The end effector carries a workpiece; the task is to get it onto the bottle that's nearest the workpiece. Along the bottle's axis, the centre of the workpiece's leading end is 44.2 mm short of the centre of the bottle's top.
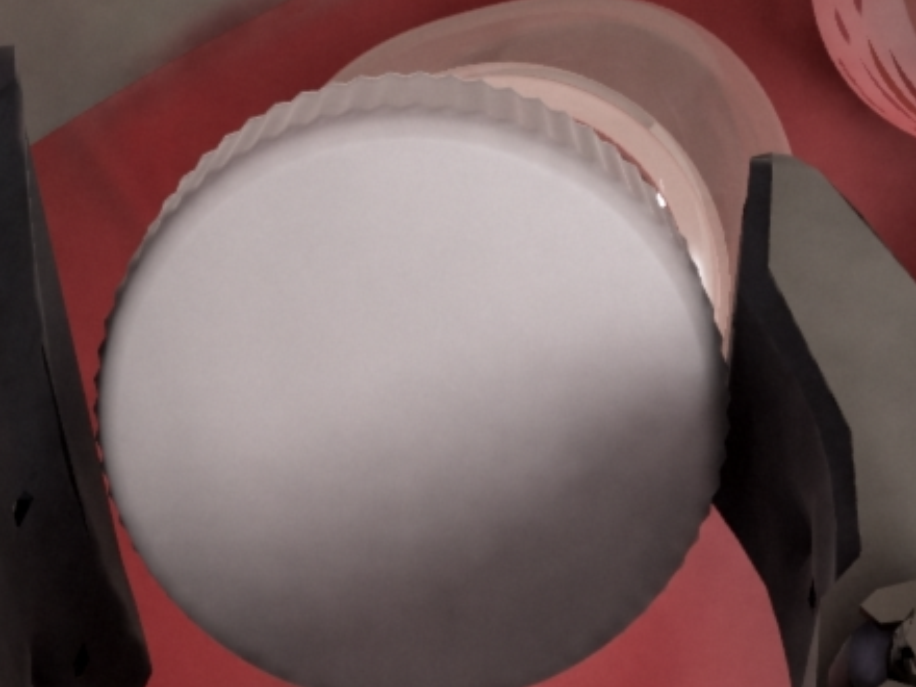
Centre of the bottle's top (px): [500, 292]
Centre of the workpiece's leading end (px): [414, 365]
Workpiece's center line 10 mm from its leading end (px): [410, 411]
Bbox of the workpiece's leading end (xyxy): [120, 71, 709, 635]
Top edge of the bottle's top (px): [501, 72]
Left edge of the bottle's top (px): [284, 289]
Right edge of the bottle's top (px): [721, 296]
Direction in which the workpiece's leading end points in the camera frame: [0.03, -0.26, 0.97]
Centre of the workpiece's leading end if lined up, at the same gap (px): [456, 369]
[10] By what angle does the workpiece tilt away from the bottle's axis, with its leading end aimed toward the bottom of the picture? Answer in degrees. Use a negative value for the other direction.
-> -8
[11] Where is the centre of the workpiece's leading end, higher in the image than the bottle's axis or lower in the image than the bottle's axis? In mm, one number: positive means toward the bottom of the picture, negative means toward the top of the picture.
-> 0
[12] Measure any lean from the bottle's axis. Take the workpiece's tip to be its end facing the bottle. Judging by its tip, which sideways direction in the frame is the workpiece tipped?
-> Left
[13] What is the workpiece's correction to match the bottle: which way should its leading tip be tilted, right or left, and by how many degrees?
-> Right, 5 degrees
